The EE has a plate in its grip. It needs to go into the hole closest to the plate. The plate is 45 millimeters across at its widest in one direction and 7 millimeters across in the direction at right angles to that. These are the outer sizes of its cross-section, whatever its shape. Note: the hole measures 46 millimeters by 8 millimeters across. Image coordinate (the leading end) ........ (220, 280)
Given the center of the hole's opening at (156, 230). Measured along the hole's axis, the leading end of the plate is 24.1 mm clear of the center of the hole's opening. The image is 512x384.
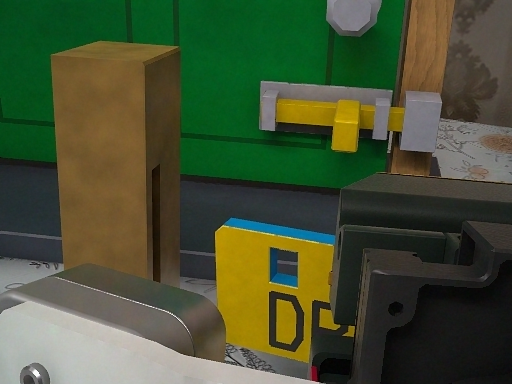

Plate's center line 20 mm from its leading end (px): (275, 291)
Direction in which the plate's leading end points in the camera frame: [-0.92, -0.14, 0.36]
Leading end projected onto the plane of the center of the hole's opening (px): (153, 271)
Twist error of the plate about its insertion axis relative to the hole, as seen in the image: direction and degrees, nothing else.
counterclockwise 3°
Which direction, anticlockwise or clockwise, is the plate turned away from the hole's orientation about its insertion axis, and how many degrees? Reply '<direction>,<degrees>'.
anticlockwise,3
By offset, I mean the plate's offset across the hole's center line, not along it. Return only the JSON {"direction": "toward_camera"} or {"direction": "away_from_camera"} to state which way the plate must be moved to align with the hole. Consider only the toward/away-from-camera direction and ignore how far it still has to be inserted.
{"direction": "toward_camera"}
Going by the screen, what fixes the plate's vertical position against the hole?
Bring it higher
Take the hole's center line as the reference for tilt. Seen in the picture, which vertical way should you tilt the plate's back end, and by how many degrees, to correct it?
Up, 4°
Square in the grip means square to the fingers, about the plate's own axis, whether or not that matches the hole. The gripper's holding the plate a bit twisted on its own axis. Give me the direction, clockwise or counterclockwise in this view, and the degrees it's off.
Counterclockwise, 11°
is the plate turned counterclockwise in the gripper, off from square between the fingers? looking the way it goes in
yes
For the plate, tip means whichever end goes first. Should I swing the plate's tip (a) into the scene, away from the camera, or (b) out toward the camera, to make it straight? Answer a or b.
b
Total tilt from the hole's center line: 12 degrees
